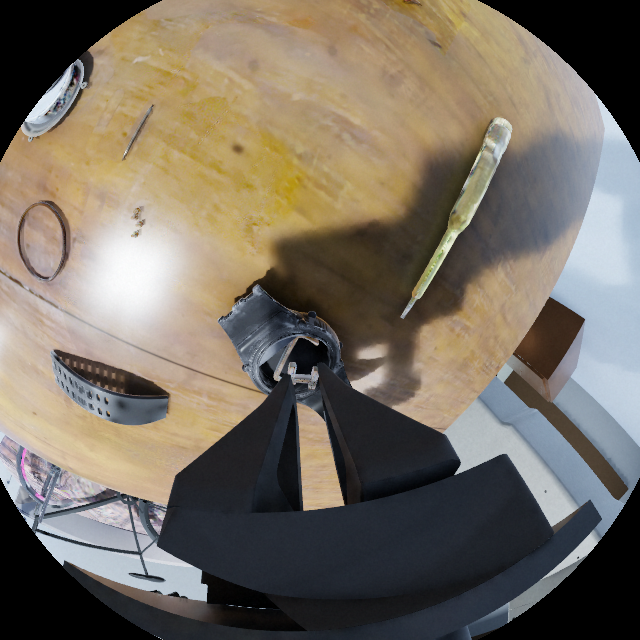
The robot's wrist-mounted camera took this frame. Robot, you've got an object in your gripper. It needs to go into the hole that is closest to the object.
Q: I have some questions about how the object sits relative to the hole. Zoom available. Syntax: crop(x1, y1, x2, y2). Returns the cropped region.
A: crop(230, 260, 380, 410)
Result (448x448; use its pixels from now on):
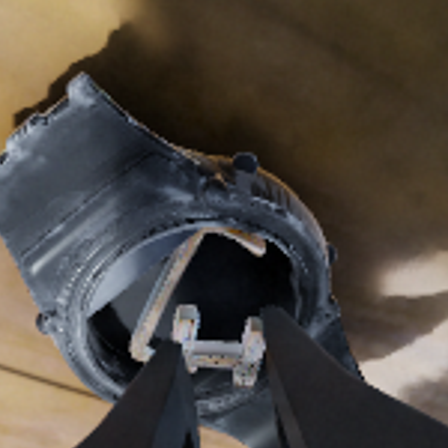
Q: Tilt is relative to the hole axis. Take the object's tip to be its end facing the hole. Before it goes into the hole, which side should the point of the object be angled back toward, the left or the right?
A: It should be angled back toward the left.
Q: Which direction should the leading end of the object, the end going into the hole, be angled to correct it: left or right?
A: left
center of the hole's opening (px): (198, 321)
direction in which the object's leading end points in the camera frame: [-0.12, -0.50, 0.86]
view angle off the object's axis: 43 degrees
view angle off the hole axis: 42 degrees
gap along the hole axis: 5.3 mm
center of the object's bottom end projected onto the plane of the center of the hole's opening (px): (208, 319)
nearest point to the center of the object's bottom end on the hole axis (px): (205, 343)
